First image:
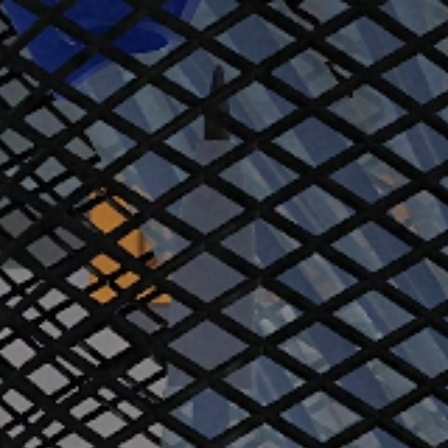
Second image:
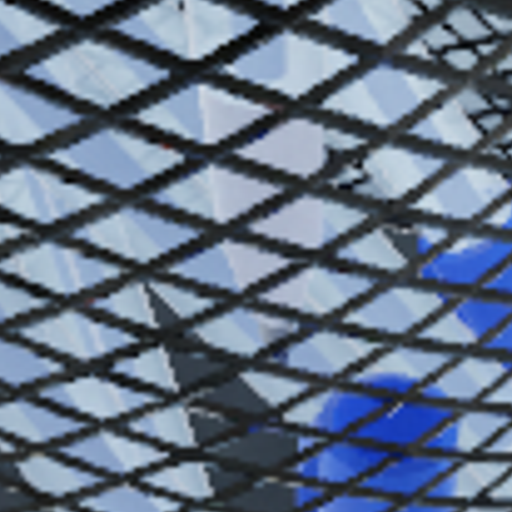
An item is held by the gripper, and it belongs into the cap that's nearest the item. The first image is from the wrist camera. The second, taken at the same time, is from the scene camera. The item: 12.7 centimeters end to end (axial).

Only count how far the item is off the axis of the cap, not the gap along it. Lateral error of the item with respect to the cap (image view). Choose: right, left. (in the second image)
Left

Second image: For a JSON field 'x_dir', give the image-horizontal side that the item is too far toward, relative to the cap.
left

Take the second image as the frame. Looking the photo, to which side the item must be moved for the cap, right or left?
Right

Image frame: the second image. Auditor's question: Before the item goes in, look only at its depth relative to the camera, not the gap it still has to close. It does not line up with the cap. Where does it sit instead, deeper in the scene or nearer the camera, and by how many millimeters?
Deeper in the scene, 3.3 mm
